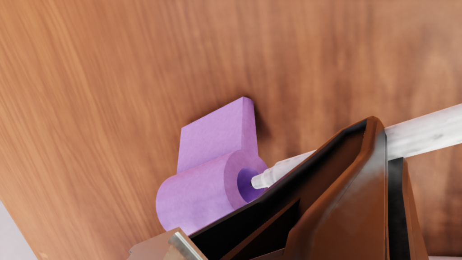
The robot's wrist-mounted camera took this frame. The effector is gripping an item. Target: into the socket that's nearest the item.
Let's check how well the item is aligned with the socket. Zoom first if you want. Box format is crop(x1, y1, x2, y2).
crop(210, 140, 310, 240)
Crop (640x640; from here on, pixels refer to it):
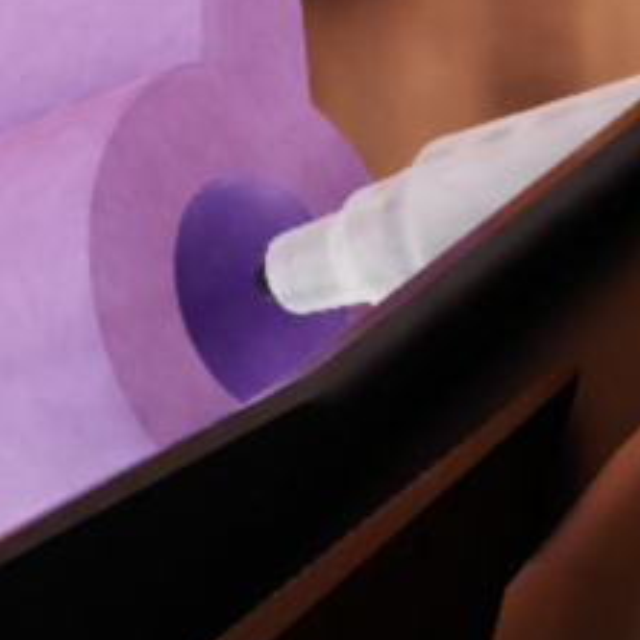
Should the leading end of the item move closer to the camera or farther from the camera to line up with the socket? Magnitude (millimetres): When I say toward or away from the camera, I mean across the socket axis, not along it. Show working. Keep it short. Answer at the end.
Leading end at (262, 282), socket at (263, 292)
Gap along the axis ≈ 4.7 mm
Pushed straight in, it lands at (206, 300)
Its miss has a component of 56.6 px closer to the camera
Scale that way ≈ 11.04 px/mm
Offset = 56.6 / 11.04 = 5.1 mm
Final answer: Farther, 5.1 mm
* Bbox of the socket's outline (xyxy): [174, 171, 346, 415]
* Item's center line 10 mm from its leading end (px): (391, 245)
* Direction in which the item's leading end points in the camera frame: [-0.69, 0.29, 0.66]
